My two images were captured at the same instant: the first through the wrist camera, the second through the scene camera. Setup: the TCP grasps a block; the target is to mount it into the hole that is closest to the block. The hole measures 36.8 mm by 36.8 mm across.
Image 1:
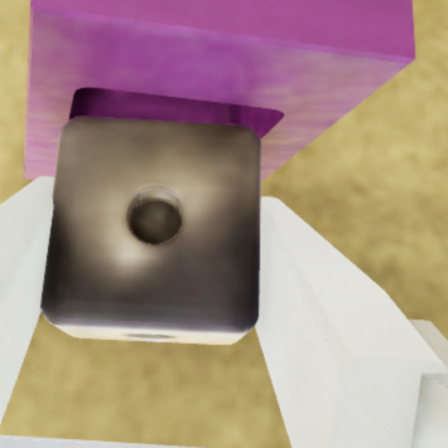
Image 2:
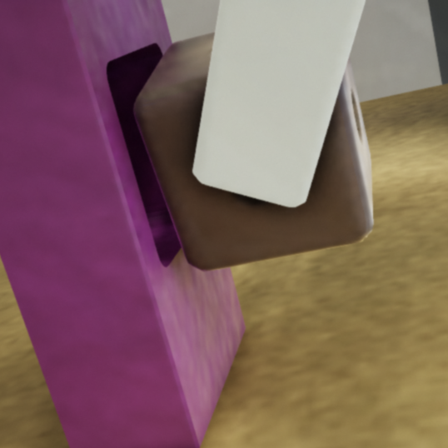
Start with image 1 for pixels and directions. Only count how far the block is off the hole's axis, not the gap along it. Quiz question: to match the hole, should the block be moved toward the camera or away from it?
Toward it

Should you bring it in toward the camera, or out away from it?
In toward the camera

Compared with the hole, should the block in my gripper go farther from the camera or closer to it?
It should go closer to the camera.
